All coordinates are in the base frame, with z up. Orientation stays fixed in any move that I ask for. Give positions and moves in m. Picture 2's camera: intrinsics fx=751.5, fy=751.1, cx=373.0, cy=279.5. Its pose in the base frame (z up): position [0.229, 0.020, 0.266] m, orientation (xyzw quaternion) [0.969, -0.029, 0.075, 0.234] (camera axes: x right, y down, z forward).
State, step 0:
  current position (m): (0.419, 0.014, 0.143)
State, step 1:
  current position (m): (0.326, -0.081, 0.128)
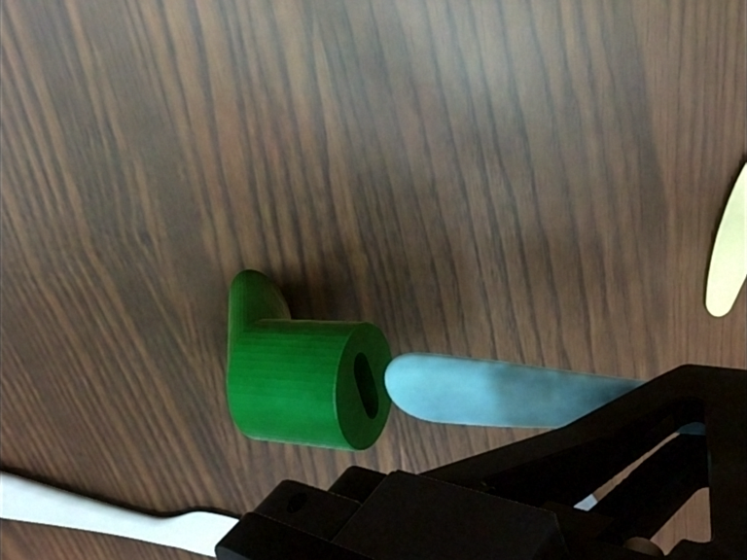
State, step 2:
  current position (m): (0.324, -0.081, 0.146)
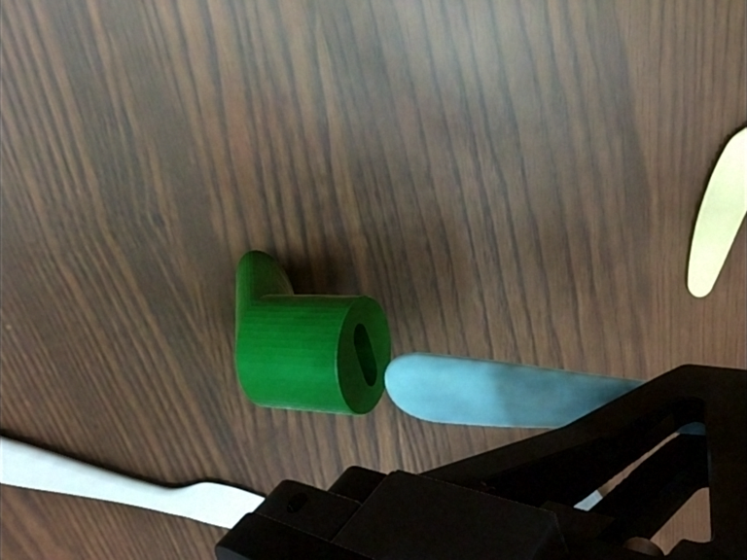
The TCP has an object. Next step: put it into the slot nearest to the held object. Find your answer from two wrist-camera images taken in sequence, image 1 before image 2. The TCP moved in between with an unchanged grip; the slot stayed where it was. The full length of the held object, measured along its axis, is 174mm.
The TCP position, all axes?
(0.324, -0.081, 0.146)
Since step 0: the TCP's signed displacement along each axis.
(-0.095, -0.095, 0.003)
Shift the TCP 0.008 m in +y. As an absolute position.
(0.324, -0.073, 0.146)
